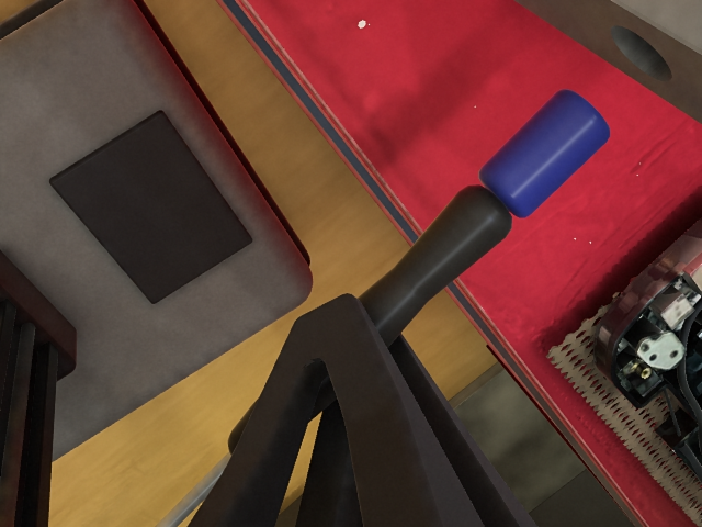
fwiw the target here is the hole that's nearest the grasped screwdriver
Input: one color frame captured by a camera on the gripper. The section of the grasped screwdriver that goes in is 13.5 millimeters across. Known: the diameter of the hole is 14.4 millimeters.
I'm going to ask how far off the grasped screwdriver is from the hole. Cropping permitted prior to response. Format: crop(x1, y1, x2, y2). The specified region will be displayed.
crop(342, 0, 702, 360)
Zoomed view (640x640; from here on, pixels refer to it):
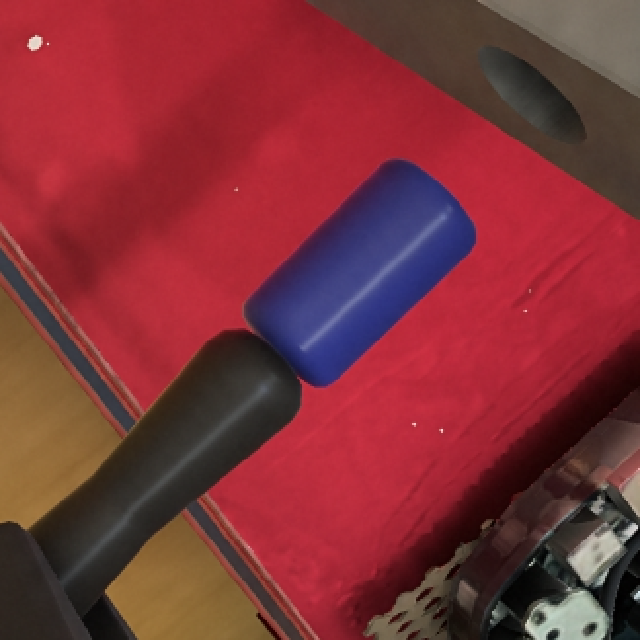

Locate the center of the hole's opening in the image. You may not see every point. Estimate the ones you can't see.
(531,96)

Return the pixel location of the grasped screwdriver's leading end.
(438,194)

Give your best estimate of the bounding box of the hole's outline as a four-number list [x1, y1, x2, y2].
[477, 45, 586, 145]

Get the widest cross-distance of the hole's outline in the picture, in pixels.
141

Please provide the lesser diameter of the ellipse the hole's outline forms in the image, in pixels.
45

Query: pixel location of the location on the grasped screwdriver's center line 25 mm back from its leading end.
(269,362)

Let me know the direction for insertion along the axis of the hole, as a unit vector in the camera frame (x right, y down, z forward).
[0.68, -0.72, -0.14]

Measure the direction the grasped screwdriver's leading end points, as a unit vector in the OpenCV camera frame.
[0.69, -0.71, -0.14]

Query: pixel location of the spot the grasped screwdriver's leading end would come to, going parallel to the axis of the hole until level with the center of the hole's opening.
(524,105)

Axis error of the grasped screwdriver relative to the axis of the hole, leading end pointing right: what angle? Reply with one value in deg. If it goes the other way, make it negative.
1

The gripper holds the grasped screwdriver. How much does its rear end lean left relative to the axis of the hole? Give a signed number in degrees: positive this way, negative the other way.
1

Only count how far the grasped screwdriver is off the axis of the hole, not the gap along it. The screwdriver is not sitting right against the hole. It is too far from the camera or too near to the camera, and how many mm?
Too far from the camera, by 3.8 mm.

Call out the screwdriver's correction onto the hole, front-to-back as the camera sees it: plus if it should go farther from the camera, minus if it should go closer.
-3.8 mm
